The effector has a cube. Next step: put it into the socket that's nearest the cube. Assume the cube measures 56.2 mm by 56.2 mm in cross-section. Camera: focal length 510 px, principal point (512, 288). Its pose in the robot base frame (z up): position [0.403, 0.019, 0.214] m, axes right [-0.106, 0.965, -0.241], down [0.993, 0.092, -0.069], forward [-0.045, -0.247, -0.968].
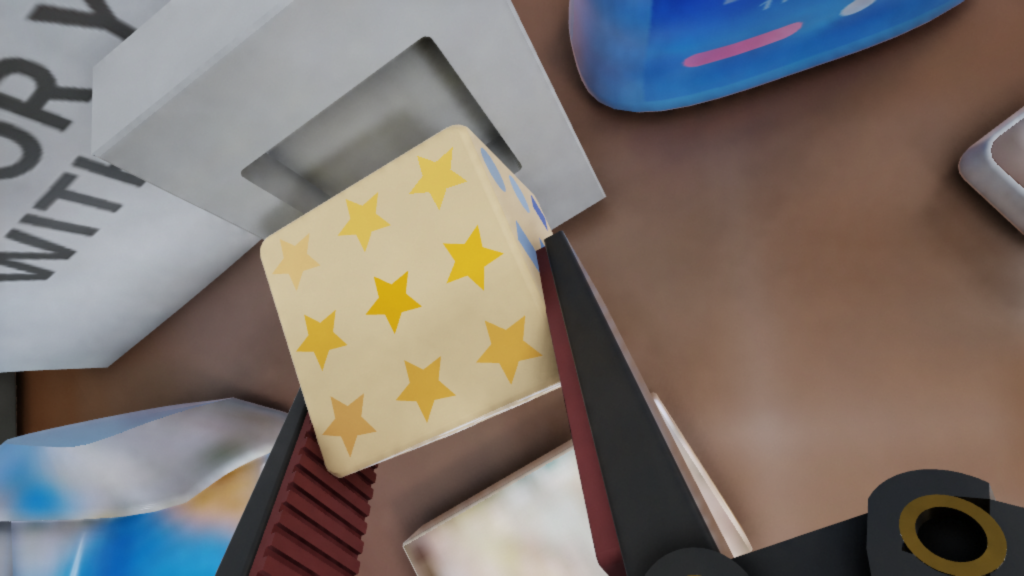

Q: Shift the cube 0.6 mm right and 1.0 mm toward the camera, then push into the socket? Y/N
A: No. Tilt the cube's rear end 14° toward the camera, pivoting on its leading end. Then make that move, and push it straight in.
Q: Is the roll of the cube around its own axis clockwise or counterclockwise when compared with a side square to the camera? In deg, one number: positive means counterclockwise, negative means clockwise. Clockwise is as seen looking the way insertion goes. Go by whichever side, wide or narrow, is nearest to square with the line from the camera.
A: 22
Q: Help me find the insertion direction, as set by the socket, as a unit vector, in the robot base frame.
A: [-0.78, -0.54, -0.30]
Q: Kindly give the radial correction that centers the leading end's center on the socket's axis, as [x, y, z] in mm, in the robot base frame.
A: [-0.7, 0.6, 0.7]
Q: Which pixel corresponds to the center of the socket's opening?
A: (399, 170)
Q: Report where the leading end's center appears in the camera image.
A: (413, 214)
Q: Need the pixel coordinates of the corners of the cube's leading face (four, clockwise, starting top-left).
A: (252, 242), (459, 115), (534, 193), (386, 274)
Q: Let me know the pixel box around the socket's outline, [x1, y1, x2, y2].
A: [236, 32, 523, 259]
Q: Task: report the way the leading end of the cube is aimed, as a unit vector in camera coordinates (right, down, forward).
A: [-0.39, -0.89, 0.23]
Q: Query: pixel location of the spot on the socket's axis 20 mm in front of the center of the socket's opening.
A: (419, 223)
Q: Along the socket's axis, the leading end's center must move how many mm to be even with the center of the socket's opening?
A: 15.5 mm
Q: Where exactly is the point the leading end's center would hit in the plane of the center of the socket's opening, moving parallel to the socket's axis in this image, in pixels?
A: (398, 173)
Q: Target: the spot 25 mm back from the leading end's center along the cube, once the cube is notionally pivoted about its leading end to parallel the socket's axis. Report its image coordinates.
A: (442, 289)
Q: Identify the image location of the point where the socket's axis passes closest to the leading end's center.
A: (415, 211)
